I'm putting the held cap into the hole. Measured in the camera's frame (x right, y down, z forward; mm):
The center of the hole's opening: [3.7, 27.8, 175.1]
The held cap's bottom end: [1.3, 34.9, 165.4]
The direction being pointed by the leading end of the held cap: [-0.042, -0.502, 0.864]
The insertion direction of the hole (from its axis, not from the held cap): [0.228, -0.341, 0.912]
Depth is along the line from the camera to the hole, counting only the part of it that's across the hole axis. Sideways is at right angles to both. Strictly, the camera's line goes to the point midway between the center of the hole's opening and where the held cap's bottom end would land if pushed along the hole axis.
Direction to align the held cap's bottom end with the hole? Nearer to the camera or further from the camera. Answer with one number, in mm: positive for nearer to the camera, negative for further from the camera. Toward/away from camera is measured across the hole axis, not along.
+3

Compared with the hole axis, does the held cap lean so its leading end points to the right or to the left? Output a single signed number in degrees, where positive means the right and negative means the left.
-18

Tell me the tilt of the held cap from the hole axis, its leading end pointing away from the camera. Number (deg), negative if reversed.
-4

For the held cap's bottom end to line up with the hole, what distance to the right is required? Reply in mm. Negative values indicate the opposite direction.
-1
